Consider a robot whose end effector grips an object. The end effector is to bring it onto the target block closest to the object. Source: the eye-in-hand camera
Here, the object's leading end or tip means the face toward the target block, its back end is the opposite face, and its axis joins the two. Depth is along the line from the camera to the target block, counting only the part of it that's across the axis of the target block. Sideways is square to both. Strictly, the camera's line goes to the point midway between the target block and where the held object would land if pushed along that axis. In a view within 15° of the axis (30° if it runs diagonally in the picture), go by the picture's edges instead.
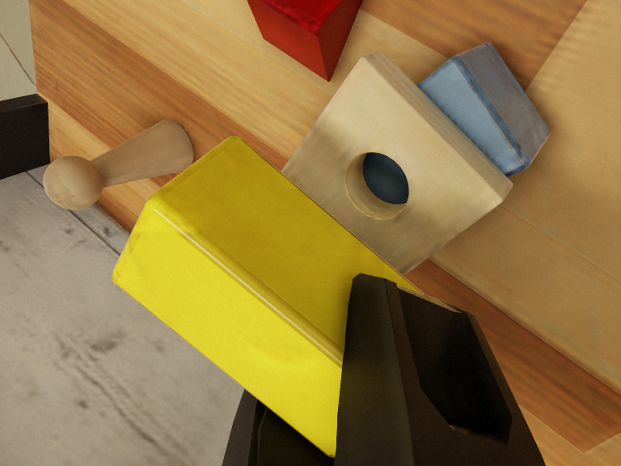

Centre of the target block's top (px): (373, 186)
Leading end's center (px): (311, 256)
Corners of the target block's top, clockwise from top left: (360, 53), (506, 201), (383, 292), (274, 175)
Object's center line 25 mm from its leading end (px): (260, 332)
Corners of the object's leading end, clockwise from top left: (236, 128), (451, 312), (371, 359), (189, 207)
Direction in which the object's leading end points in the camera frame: [0.39, -0.54, 0.75]
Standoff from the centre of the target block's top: 19.9 mm
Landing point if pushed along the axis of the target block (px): (352, 221)
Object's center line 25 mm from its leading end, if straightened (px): (240, 316)

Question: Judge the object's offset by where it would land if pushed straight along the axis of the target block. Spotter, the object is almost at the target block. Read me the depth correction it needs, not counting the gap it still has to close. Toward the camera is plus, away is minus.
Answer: +12.1 mm

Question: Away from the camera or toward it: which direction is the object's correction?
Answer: Toward the camera.

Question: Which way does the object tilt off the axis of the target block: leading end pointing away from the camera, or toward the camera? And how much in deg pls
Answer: Away, 3°

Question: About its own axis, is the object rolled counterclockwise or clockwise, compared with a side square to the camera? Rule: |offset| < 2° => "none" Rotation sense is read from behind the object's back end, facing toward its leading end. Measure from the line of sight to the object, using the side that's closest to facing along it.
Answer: Clockwise

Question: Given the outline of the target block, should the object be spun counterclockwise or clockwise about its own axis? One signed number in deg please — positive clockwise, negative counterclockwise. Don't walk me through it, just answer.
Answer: -1

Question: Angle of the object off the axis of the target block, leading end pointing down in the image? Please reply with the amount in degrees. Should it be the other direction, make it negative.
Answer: -11

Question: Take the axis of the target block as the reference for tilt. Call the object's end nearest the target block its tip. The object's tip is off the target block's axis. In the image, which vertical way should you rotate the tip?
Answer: Down
